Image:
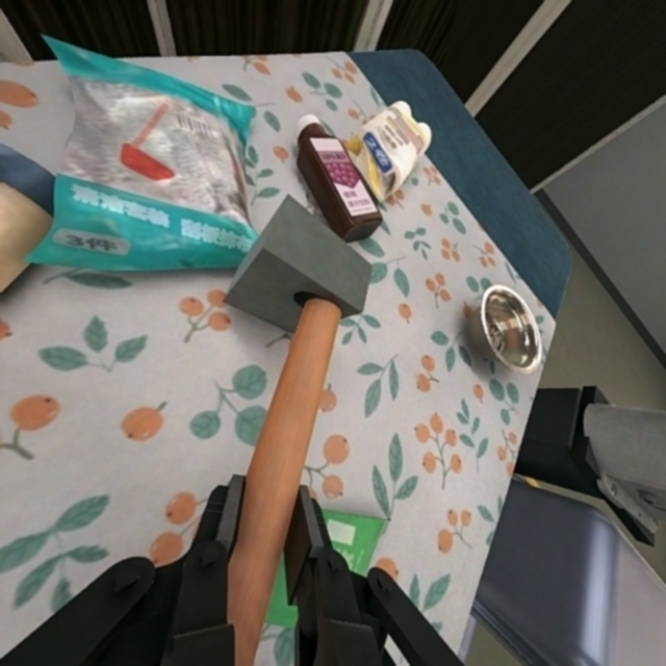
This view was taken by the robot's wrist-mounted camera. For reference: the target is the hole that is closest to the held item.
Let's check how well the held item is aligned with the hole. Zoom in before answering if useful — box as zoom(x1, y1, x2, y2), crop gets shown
zoom(220, 270, 400, 450)
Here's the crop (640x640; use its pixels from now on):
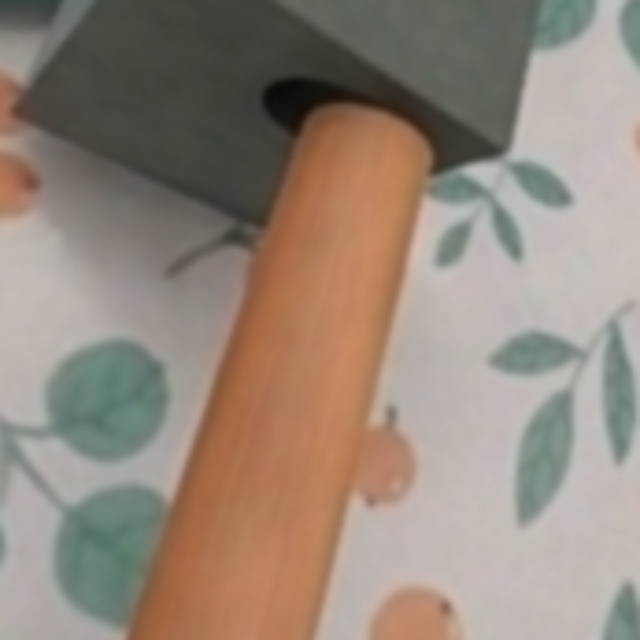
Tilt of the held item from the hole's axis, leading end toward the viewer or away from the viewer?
away
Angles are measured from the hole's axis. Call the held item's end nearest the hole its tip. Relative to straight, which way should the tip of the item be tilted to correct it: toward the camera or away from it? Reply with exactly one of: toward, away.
toward
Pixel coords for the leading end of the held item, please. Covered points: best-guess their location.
(369, 139)
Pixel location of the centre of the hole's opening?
(331, 118)
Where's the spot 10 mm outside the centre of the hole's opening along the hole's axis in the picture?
(317, 163)
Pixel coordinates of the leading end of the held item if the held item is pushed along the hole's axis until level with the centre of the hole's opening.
(372, 130)
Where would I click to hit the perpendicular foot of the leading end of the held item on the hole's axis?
(328, 127)
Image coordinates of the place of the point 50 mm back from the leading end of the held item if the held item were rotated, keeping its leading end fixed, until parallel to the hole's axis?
(299, 386)
